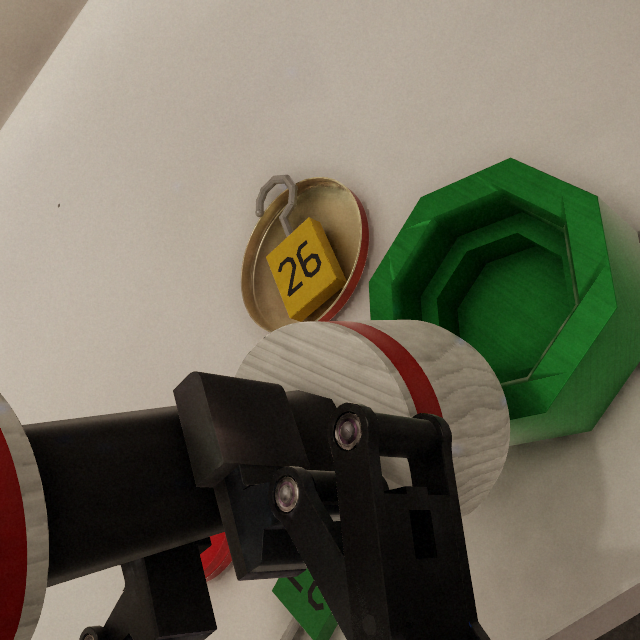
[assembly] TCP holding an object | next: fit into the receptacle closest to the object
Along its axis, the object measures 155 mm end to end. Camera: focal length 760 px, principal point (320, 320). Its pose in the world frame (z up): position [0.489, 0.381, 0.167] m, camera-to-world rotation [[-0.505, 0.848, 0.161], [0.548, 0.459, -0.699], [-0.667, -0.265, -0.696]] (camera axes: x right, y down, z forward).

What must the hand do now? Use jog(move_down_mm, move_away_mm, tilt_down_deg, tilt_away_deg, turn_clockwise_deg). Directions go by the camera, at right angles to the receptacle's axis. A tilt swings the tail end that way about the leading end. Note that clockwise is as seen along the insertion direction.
jog(-37.5, 12.0, -14, 10, 0)
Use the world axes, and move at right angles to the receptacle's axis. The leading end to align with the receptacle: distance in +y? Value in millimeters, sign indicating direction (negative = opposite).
-19
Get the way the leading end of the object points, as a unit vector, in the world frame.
[-0.20, -0.21, -0.96]
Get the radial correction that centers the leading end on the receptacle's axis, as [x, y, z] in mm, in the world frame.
[-34.5, -18.8, 0.0]
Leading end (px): (422, 420)
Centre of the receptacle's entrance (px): (475, 292)
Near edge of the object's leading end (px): (507, 459)
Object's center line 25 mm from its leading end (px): (366, 432)
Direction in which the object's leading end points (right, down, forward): [0.63, -0.01, 0.78]
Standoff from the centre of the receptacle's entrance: 15 mm
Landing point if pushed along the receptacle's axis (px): (455, 430)
